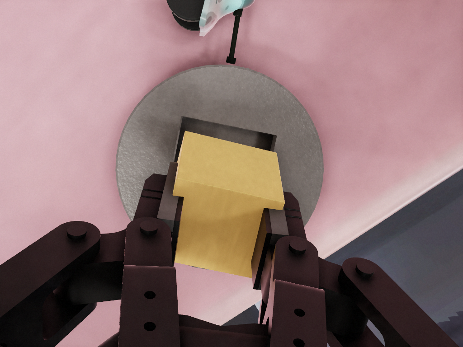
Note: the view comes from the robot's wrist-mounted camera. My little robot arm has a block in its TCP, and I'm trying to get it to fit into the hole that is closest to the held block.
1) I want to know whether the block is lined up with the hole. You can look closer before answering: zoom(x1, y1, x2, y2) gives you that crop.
zoom(110, 40, 330, 260)
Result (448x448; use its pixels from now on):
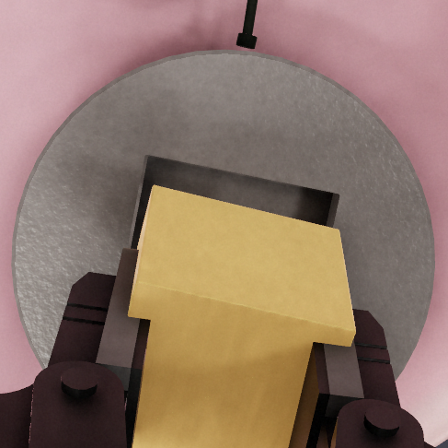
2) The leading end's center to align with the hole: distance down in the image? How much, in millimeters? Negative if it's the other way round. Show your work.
Leading end at (224, 282), hole at (224, 266)
Gap along the axis ≈ 18.9 mm
Pushed straight in, it lands at (224, 267)
Its miss has a component of 0.6 px down in the image
Scale that way ≈ 4.9 px/mm
Offset = 0.6 / 4.9 = 0.1 mm
Answer: -0.1
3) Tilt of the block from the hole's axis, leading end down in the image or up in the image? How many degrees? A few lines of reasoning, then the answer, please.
Leading end at (224, 282)
30 mm back along its center line: (221, 379)
If it were straight, that would be at (225, 314)
The difference has a component of 67.3 px down in the image
At about 6.18 px/mm, that's 67.3 / 6.18 = 10.9 mm
Its back end leans asin(10.9 / 30) = 21° that way, so its leading end points up in the image
Answer: 21° up
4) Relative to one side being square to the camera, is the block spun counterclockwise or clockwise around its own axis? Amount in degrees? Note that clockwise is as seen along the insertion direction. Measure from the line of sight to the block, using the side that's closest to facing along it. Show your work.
Across its leading end, its midline runs from (133, 261) to (313, 303)
Square to the camera, that would run from (131, 279) to (317, 285)
So it's rolled about 13° clockwise
Answer: 13° clockwise
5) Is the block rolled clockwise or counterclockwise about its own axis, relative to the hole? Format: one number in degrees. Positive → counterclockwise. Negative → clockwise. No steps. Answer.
-3
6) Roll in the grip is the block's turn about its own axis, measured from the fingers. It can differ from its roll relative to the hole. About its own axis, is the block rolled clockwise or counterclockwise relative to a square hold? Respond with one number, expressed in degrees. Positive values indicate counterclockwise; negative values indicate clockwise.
-6
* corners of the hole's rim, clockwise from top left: (145, 154), (340, 194), (300, 374), (110, 337)
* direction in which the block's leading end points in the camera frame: [0.00, -0.51, 0.86]
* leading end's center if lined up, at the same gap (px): (225, 282)
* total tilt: 21°
